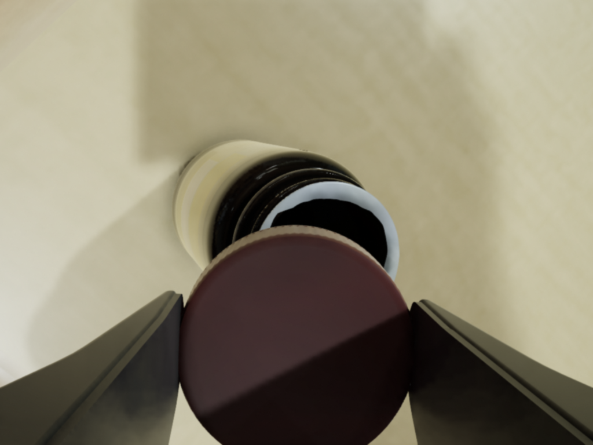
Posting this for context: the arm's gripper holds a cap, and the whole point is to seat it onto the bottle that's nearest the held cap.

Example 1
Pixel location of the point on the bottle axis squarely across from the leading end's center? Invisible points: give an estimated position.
x=382, y=291
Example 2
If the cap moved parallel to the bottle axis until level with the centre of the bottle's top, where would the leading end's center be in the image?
x=254, y=295
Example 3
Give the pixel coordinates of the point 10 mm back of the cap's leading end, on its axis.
x=296, y=352
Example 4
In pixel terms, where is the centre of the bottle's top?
x=329, y=260
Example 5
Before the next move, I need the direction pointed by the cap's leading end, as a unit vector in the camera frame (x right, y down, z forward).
[-0.04, -0.09, 0.99]
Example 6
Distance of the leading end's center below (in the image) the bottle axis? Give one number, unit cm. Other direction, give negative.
+0.67
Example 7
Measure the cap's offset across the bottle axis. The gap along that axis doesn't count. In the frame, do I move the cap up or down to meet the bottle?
up
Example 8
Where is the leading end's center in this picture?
x=294, y=336
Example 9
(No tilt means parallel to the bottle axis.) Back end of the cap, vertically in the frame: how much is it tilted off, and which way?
5°, up
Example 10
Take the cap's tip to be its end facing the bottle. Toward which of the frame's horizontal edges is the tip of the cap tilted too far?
Toward the bottom edge
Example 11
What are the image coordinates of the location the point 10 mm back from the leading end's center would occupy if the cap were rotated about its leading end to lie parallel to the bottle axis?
x=313, y=355
